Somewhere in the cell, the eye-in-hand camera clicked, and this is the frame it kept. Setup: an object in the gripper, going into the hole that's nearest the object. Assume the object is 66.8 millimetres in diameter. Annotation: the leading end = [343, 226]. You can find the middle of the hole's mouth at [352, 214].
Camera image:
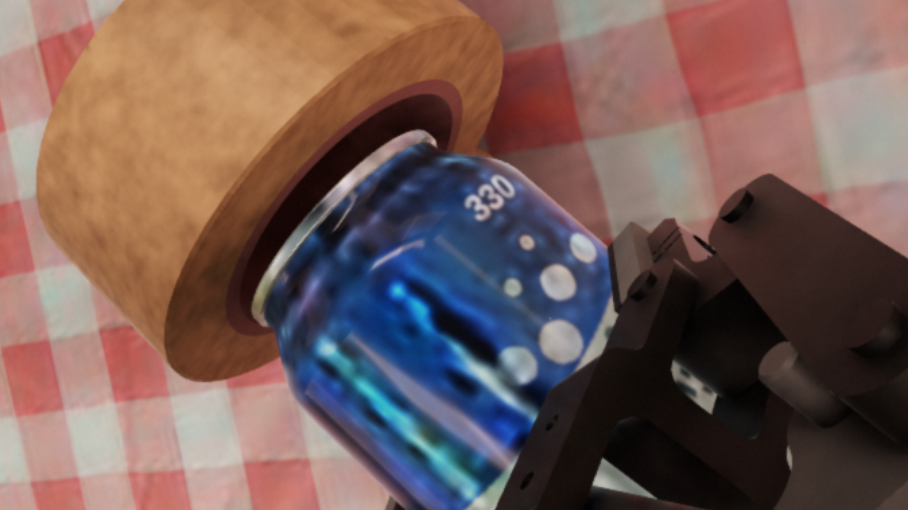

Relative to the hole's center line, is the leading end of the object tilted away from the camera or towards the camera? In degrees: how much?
towards, 7°
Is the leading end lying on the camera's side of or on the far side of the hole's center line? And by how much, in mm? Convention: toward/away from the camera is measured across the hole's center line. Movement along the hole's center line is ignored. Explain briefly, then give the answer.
Leading end at [343, 226], hole at [352, 214]
Gap along the axis ≈ 6.6 mm
Pushed straight in, it lands at [321, 207]
Its miss has a component of 27.8 px towards the camera
Scale that way ≈ 1.63 px/mm
Offset = 27.8 / 1.63 = 17.1 mm
So: camera's side, 17.1 mm
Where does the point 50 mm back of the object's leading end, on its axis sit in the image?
[517, 386]
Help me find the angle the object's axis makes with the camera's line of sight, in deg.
76°
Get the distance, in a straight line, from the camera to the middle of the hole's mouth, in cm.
20.0 cm
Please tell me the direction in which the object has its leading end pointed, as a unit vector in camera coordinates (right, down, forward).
[-0.73, -0.66, 0.15]
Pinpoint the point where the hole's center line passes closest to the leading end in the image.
[372, 232]
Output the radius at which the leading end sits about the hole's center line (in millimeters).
17.4 mm
